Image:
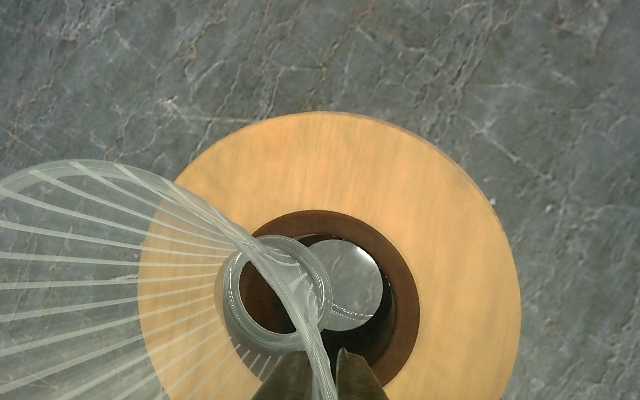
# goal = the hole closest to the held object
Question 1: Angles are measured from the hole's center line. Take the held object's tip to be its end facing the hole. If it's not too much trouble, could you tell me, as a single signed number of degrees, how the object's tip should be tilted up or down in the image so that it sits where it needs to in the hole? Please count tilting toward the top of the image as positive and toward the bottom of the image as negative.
-2°
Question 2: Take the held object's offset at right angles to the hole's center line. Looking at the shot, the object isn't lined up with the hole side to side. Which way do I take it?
Right
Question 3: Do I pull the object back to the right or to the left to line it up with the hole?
right
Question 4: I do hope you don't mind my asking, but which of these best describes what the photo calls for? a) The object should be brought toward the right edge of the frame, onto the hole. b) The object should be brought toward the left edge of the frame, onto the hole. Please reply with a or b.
a
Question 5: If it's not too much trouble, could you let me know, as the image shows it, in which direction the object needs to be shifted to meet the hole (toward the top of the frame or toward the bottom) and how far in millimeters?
Toward the bottom of the frame, 9.2 mm
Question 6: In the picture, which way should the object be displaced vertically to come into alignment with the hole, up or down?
Down
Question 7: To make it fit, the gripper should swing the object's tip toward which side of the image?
Left
